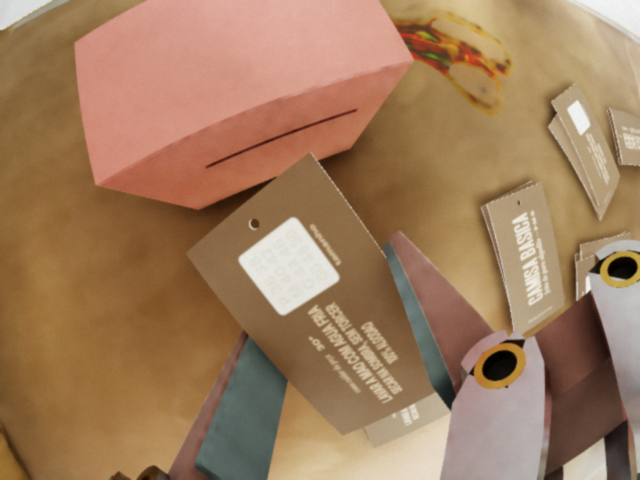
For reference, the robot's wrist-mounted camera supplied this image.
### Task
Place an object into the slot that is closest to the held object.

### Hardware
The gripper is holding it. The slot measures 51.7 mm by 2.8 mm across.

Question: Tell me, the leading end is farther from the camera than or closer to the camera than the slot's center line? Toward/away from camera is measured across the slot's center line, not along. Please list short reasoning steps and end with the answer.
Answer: Leading end at (241, 205), slot at (282, 135)
Gap along the axis ≈ 16.2 mm
Pushed straight in, it lands at (222, 155)
Its miss has a component of 3.6 px closer to the camera
Scale that way ≈ 0.98 px/mm
Offset = 3.6 / 0.98 = 3.7 mm
So: closer

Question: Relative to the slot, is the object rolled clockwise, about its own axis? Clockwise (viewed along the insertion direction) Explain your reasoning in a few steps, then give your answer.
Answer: Across its leading end, its midline runs from (186, 252) to (310, 151)
Matched to the slot, that would run from (177, 256) to (311, 155)
So it's rolled about 16° counterclockwise
So: no

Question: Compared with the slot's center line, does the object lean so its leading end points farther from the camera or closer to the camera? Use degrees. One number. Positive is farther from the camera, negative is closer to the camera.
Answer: -2

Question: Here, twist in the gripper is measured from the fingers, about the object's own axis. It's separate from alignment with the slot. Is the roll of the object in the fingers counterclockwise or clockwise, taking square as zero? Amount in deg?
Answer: clockwise, 1°

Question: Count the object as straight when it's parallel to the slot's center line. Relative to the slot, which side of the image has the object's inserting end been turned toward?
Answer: Left

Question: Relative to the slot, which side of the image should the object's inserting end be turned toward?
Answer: Right
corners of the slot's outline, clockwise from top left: (203, 167), (358, 108), (356, 111), (206, 168)
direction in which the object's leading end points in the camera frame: [-0.59, -0.80, -0.10]
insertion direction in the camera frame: [-0.38, -0.92, -0.06]
